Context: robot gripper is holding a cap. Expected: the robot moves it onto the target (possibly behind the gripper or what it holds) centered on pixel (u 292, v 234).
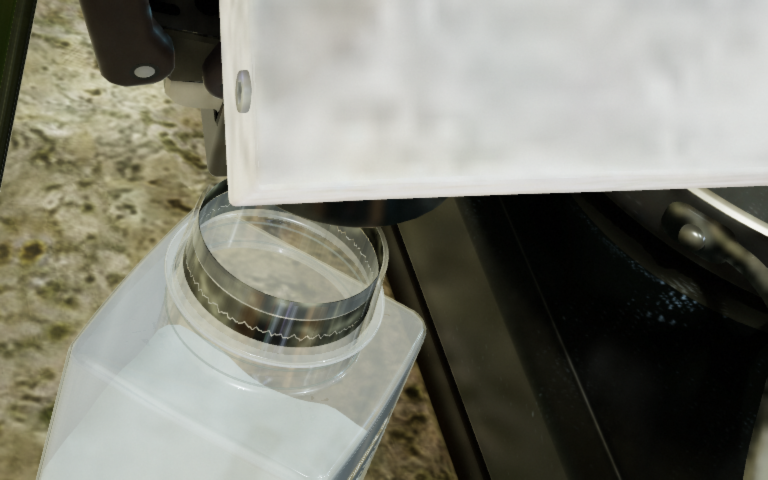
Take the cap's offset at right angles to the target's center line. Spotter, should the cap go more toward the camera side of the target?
No
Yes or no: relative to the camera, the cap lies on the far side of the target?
No
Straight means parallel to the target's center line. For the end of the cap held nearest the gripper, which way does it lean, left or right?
left
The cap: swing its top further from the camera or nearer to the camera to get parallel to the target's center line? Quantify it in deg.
2 degrees further
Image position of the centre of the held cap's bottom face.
(344, 147)
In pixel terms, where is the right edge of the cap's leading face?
(461, 175)
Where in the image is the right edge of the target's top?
(388, 268)
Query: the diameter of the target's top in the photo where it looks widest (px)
202
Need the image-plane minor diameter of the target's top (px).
132
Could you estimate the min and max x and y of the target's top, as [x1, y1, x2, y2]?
[193, 166, 389, 308]
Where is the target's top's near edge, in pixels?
(268, 299)
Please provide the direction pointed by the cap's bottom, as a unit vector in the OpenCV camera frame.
[-0.15, 0.73, 0.67]
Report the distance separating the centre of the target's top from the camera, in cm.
43.1 cm
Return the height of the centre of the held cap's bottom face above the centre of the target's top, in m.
0.0346
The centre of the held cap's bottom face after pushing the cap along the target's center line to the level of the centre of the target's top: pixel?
(305, 255)
